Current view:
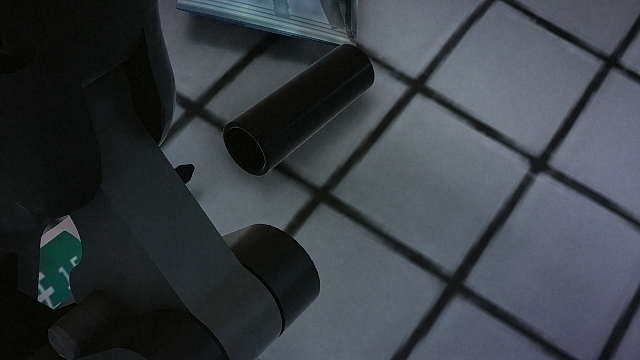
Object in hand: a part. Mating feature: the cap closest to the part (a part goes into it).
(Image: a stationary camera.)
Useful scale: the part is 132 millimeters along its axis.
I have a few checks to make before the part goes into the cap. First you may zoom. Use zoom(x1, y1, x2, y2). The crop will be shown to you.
zoom(160, 80, 280, 200)
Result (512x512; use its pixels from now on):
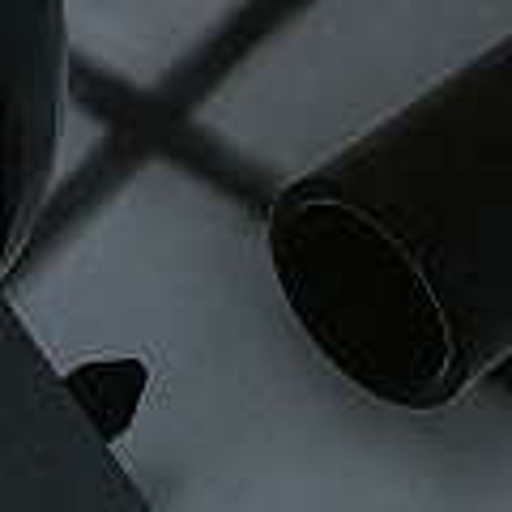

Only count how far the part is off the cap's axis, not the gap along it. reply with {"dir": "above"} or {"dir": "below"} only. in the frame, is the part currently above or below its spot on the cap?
{"dir": "above"}

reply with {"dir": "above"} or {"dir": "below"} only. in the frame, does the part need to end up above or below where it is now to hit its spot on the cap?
{"dir": "below"}

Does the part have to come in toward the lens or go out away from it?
in

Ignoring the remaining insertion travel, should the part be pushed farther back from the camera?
No.

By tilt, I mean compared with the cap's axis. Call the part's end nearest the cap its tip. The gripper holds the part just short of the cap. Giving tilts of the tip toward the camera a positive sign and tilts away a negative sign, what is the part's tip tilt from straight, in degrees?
-8°

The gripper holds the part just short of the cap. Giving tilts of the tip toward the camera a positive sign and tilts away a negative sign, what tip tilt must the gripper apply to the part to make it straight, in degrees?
+8°
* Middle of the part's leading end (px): (137, 370)
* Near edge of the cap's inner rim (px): (408, 264)
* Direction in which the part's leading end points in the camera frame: [0.56, -0.50, 0.66]
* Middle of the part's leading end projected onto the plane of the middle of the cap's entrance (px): (303, 246)
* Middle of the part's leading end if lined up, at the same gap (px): (197, 424)
